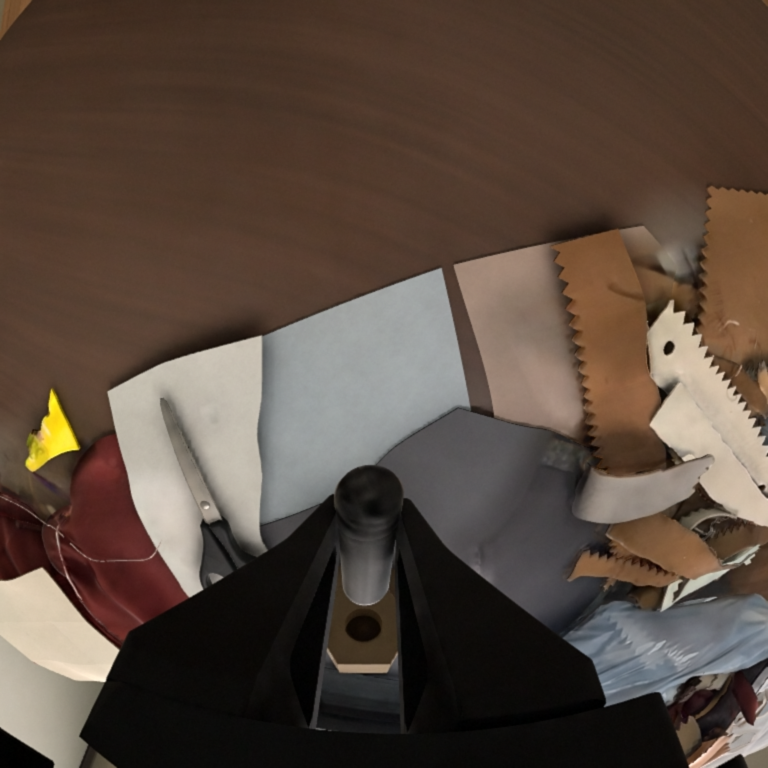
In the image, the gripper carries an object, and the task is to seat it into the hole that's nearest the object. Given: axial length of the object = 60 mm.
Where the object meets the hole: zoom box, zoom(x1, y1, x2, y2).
zoom(270, 490, 490, 710)
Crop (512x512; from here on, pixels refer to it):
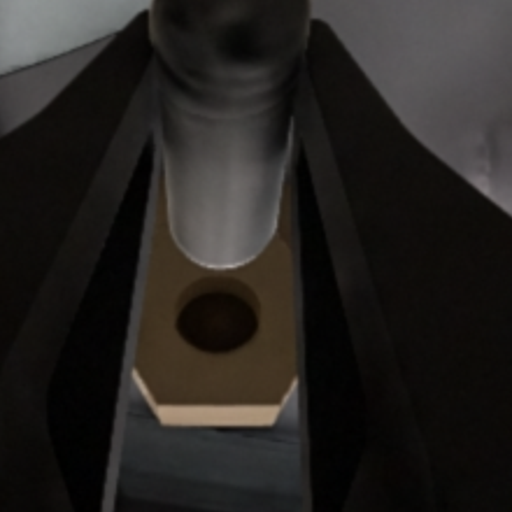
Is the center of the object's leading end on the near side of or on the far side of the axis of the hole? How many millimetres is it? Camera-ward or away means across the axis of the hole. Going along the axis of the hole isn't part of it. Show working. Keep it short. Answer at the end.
Leading end at (221, 230), hole at (217, 313)
Gap along the axis ≈ 64.4 mm
Pushed straight in, it lands at (215, 333)
Its miss has a component of 20.0 px to the near side
Scale that way ≈ 4.22 px/mm
Offset = 20.0 / 4.22 = 4.7 mm
Answer: 4.7 mm to the near side
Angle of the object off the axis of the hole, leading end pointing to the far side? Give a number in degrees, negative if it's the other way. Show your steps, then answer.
Leading end at (221, 230)
50 mm back along its center line: (224, 45)
If it were straight, that would be at (230, 68)
The difference has a component of 23.4 px to the far side
At about 7.5 px/mm, that's 23.4 / 7.5 = 3.1 mm
Its tail end leans asin(3.1 / 50) = 4° that way, so its leading end points to the near side
Answer: -4
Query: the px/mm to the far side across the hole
4.2
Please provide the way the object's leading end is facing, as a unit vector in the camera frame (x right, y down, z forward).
[-0.05, 0.81, 0.58]
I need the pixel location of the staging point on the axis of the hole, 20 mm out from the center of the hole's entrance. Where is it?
(219, 286)
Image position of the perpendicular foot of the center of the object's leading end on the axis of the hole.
(223, 203)
